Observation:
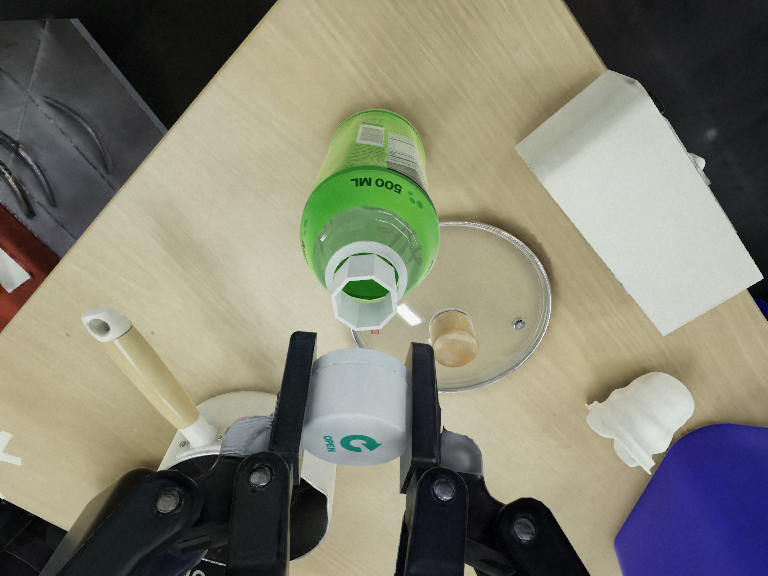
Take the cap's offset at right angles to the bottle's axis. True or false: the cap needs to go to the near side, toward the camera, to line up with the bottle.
True

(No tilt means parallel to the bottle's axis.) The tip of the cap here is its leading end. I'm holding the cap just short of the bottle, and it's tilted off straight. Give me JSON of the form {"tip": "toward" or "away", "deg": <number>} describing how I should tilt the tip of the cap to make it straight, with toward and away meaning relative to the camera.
{"tip": "away", "deg": 16.5}

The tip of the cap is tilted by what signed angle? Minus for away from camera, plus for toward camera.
+16.5°

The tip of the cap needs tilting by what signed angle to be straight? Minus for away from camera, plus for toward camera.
-16.5°
